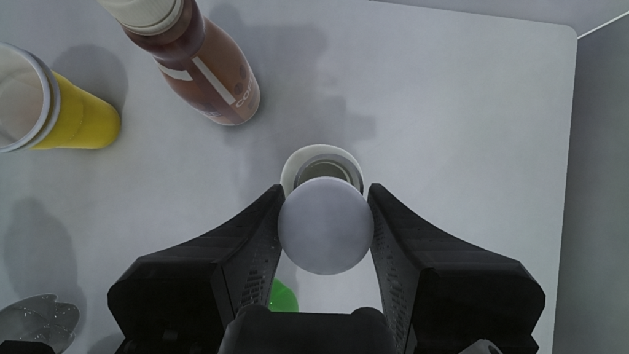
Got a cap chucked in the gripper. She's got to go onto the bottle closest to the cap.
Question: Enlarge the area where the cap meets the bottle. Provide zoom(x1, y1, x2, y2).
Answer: zoom(220, 120, 450, 350)
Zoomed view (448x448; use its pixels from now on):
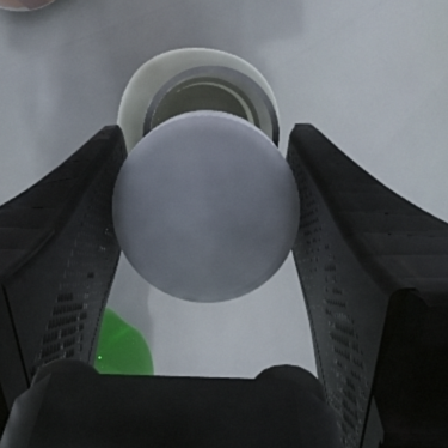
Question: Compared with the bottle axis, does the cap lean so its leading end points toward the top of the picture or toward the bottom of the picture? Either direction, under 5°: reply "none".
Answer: none
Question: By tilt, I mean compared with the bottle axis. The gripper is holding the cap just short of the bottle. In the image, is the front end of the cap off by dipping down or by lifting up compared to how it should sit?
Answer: up
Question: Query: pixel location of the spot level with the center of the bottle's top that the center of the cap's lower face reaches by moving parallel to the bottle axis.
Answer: (204, 191)
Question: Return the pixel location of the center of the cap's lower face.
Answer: (206, 193)
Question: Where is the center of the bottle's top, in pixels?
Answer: (211, 134)
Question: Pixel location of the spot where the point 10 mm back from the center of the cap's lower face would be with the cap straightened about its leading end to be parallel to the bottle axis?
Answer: (210, 200)
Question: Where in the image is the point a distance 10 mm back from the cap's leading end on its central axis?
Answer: (205, 203)
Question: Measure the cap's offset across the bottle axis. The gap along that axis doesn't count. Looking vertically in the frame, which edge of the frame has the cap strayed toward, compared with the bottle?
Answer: The bottom edge
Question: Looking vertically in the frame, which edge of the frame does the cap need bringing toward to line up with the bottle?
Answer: The top edge
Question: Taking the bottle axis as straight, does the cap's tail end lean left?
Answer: yes
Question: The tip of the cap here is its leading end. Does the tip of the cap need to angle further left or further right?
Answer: Further left
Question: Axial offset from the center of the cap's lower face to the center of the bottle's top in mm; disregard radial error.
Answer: Unclear from nearly end-on: probably 0 to 6 mm. A side view would help.
